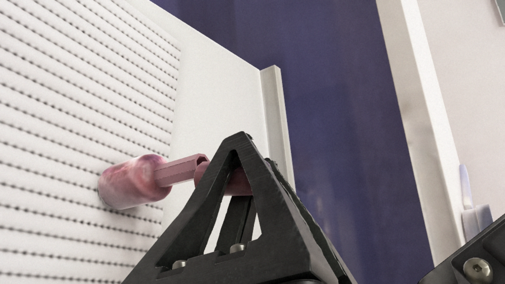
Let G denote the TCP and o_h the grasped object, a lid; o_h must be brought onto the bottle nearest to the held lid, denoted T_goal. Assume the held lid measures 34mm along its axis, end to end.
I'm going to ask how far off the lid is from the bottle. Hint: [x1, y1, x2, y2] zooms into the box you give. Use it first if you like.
[150, 140, 250, 240]
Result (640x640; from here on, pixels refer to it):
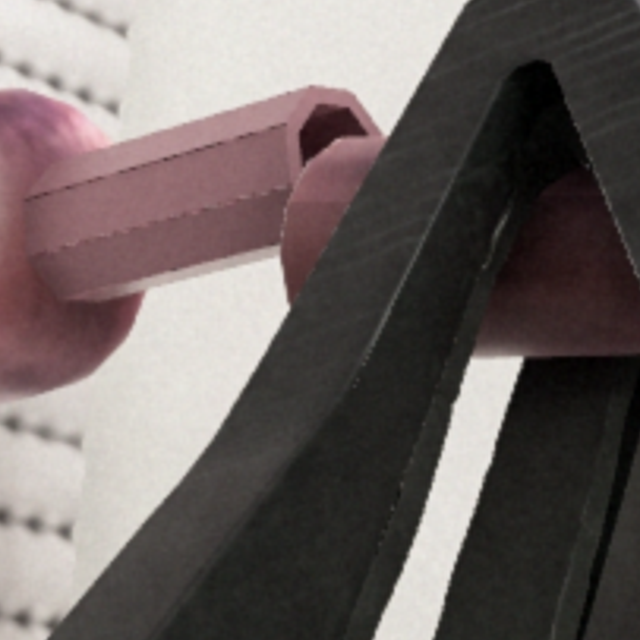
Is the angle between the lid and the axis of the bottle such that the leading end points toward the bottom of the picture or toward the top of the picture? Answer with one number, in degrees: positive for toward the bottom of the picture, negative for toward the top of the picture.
-9.4
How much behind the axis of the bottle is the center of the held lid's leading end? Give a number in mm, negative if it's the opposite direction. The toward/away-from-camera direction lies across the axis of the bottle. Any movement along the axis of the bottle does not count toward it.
-8.6
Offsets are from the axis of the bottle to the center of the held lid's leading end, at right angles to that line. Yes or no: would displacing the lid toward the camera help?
No
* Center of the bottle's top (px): [339, 159]
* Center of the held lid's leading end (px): [347, 248]
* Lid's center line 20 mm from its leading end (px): [570, 242]
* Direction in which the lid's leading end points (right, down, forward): [-0.84, 0.07, 0.54]
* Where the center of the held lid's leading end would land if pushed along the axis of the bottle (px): [288, 263]
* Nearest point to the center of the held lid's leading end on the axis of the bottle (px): [396, 143]
